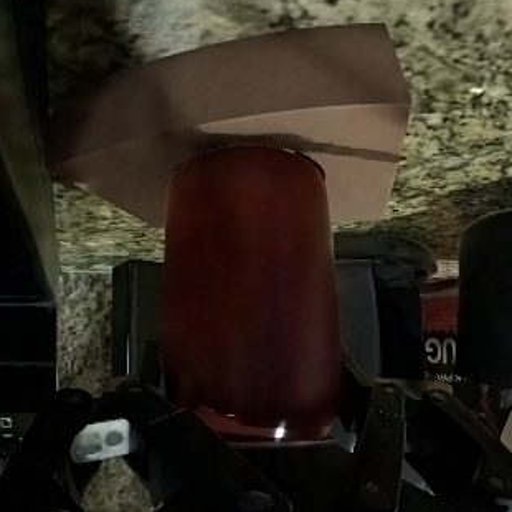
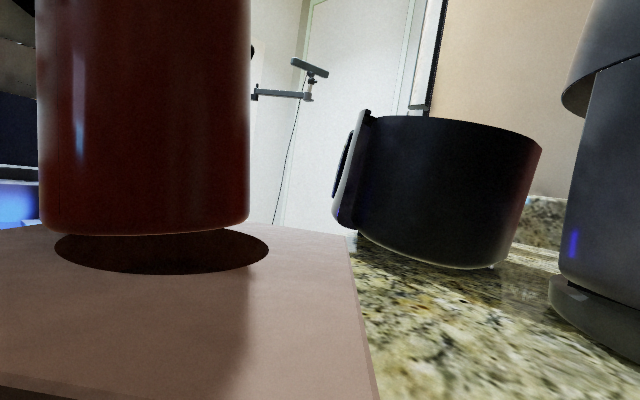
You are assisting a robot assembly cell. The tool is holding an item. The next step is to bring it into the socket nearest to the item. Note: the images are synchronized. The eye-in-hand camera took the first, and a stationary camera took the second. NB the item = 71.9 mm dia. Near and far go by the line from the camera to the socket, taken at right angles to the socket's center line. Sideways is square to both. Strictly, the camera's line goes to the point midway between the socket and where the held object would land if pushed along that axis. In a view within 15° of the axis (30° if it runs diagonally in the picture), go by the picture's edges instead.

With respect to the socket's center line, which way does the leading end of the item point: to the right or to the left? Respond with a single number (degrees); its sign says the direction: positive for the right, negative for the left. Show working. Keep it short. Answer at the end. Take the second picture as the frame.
Leading end at (161, 223)
50 mm back along its center line: (160, 103)
If it were straight, that would be at (174, 103)
The difference has a component of 14.1 px to the left
At about 2.84 px/mm, that's 14.1 / 2.84 = 5.0 mm
Its tail end leans asin(5.0 / 50) = 6° that way, so its leading end points to the right
Answer: 6

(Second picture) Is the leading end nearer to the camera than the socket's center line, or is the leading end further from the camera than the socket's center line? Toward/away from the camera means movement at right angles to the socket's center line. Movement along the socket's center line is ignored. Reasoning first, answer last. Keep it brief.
The second picture: leading end at (161, 223), socket at (178, 241)
The first picture: leading end at (246, 187), socket at (247, 182)
Let g be the gap along the axis, d the offset away from the second picture's camera, and s the offset to the right in the second picture
s ≈ -6.9 mm
In the second picture it looks 7.2 mm out along the axis: 0.97 g + 0.26 d + 0.01 s = 7.2
In the first picture it looks -0.9 mm across the axis (right is positive): 0.73 d + 0.68 s = -0.9
Solving: g = 6.1 mm, d = 5.2 mm
Answer: Further

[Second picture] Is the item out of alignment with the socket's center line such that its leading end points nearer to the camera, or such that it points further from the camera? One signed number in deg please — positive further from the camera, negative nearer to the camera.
-6

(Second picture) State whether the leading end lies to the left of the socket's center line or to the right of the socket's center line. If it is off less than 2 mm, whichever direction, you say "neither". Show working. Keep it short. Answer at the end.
Leading end at (161, 223), socket at (178, 241)
Gap along the axis ≈ 6.1 mm
Pushed straight in, it lands at (160, 238)
Its miss has a component of 18.6 px to the left
Scale that way ≈ 2.71 px/mm
Offset = 18.6 / 2.71 = 6.9 mm
Answer: Left
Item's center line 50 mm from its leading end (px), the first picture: (250, 291)
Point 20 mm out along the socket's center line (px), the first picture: (249, 221)
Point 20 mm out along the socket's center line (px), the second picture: (183, 194)
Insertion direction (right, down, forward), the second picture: [-0.15, 0.99, 0.07]
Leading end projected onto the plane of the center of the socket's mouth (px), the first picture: (245, 175)

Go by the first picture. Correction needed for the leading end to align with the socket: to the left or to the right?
Right

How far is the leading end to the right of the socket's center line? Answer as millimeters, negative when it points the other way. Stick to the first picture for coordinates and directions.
-0.9

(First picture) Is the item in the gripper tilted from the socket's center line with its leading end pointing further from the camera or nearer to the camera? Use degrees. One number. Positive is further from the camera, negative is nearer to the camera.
8

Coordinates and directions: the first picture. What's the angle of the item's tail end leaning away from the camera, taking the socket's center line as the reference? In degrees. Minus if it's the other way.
-8
